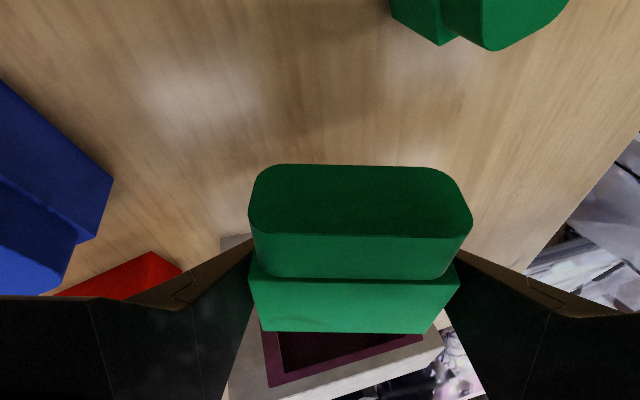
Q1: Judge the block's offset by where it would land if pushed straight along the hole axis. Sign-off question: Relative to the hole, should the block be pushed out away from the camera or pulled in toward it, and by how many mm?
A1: Out away from the camera, 7 mm
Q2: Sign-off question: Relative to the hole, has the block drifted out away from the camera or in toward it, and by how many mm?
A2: In toward the camera, 7 mm
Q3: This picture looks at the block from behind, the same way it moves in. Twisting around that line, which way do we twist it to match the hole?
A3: Counterclockwise.
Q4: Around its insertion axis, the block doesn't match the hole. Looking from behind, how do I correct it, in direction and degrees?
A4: Counter-clockwise by 16°
